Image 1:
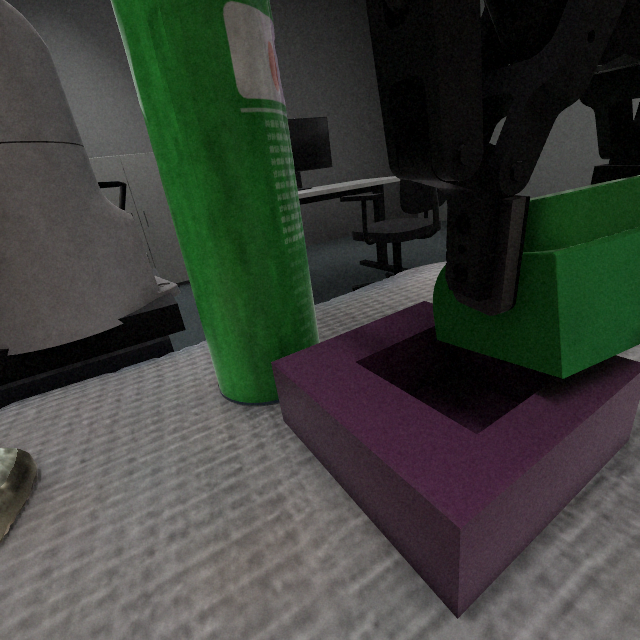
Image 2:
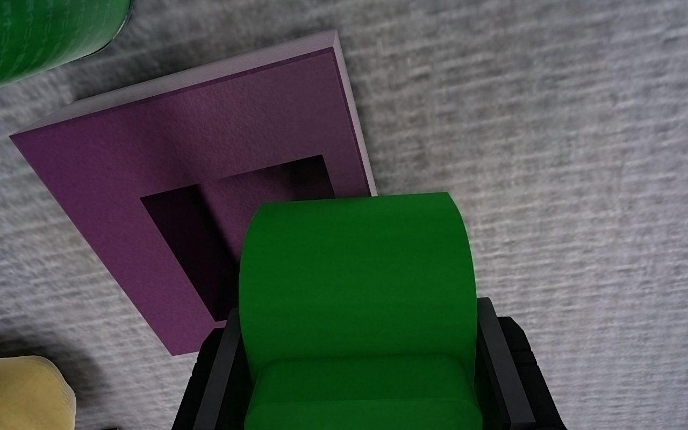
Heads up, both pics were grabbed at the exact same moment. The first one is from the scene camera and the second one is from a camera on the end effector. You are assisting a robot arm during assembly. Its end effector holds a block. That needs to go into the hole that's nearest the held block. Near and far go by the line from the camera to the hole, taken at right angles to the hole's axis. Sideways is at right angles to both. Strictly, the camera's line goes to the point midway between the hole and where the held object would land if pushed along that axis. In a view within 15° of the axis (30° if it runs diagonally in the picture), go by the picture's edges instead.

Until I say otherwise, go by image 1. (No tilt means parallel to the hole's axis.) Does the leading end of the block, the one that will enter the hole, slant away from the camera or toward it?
toward
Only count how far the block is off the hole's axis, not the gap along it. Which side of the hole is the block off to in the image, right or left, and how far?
Right, 29.3 mm
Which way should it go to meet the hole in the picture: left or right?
Left
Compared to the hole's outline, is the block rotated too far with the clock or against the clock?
with
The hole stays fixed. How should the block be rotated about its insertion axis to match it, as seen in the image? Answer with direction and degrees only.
counterclockwise 10 degrees
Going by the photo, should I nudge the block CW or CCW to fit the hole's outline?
Nudge it 10° CCW.
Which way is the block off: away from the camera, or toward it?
away
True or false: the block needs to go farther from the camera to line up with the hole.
False
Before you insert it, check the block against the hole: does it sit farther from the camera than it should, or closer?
Farther
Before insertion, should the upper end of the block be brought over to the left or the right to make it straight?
right
